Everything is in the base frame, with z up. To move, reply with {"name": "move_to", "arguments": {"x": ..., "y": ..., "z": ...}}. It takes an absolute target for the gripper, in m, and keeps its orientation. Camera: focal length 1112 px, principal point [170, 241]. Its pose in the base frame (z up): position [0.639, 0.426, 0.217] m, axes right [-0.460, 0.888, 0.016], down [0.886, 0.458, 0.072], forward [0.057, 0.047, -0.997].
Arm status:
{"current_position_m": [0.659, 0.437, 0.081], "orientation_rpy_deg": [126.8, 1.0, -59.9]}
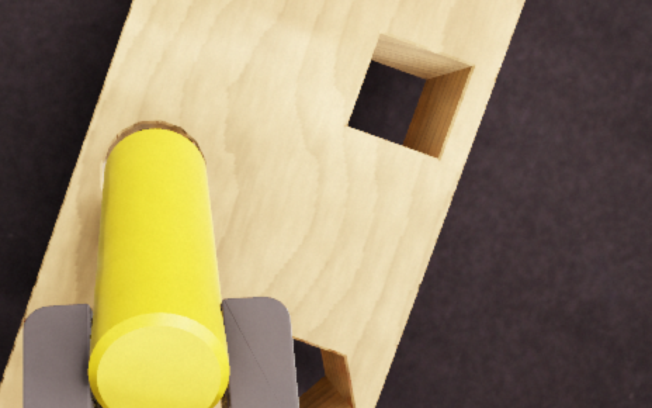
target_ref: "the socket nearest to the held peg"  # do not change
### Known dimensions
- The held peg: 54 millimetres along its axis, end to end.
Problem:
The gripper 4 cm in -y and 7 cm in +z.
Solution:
{"name": "move_to", "arguments": {"x": 0.659, "y": 0.397, "z": 0.151}}

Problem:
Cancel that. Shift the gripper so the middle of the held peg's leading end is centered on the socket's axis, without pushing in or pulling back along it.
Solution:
{"name": "move_to", "arguments": {"x": 0.659, "y": 0.437, "z": 0.081}}
